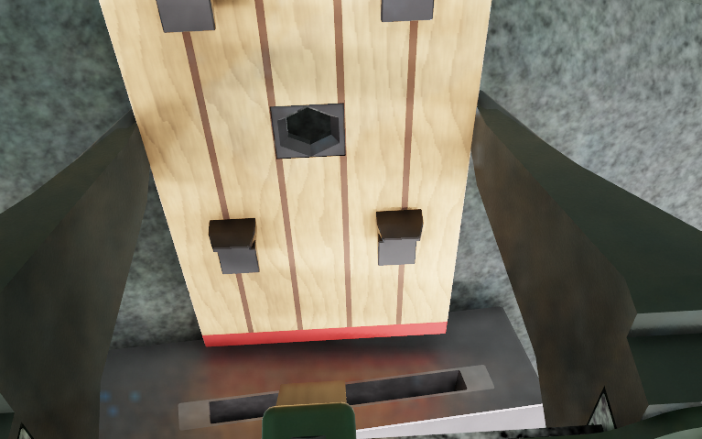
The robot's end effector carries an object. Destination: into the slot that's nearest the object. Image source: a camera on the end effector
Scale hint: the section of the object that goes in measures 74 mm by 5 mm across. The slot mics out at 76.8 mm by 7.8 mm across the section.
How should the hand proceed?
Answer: Tilt the object's rear end 4 degrees to the right and 12 degrees away from the viewer, pivoting on its leading end. Twist it 9 degrees anticlockwise, as seen from its rear end. Move the object 5.9 mm to the right and 19.0 mm toward the viewer. Then push it straight in.
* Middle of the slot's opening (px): [340, 395]
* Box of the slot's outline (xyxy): [208, 369, 467, 424]
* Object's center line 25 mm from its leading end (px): [321, 286]
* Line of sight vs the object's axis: 32 degrees
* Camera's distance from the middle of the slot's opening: 23.8 cm
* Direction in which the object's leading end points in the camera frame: [0.02, 0.64, 0.77]
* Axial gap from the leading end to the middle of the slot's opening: 5.7 mm
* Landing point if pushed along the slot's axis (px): [324, 346]
